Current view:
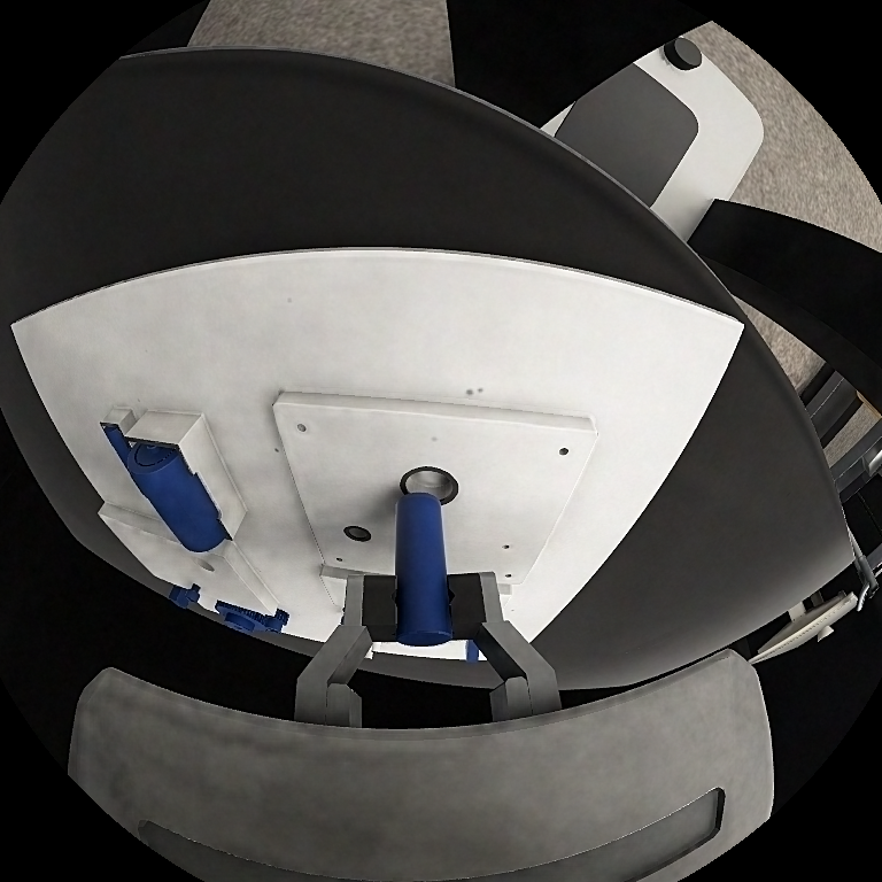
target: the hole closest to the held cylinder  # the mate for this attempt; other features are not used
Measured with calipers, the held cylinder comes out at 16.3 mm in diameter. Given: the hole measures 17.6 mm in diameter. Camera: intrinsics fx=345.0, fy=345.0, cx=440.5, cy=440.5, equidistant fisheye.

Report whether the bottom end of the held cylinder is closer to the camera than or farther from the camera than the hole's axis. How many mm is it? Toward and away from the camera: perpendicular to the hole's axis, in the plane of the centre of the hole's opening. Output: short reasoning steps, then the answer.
Leading end at (418, 505), hole at (429, 487)
Gap along the axis ≈ 7.3 mm
Pushed straight in, it lands at (420, 490)
Its miss has a component of 3.8 px farther from the camera
Scale that way ≈ 1.74 px/mm
Offset = 3.8 / 1.74 = 2.2 mm
Final answer: farther, 2.2 mm
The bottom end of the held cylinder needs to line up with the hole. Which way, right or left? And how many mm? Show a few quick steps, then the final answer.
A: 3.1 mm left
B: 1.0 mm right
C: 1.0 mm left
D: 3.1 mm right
Leading end at (418, 505), hole at (429, 487)
Gap along the axis ≈ 7.3 mm
Pushed straight in, it lands at (420, 490)
Its miss has a component of 8.3 px left
Scale that way ≈ 2.67 px/mm
Offset = 8.3 / 2.67 = 3.1 mm
Final answer: D
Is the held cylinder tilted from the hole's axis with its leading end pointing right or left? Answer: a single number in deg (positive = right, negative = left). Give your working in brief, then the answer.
Leading end at (418, 505)
30 mm back along its center line: (421, 580)
If it were straight, that would be at (408, 579)
The difference has a component of 12.6 px right
At about 3.22 px/mm, that's 12.6 / 3.22 = 3.9 mm
Its rear end leans asin(3.9 / 30) = 7° that way, so its leading end points left
Final answer: -7
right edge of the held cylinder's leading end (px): (440, 505)
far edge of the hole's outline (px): (427, 502)
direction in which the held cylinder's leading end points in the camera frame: [-0.07, -0.66, 0.75]
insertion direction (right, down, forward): [0.06, -0.65, 0.76]
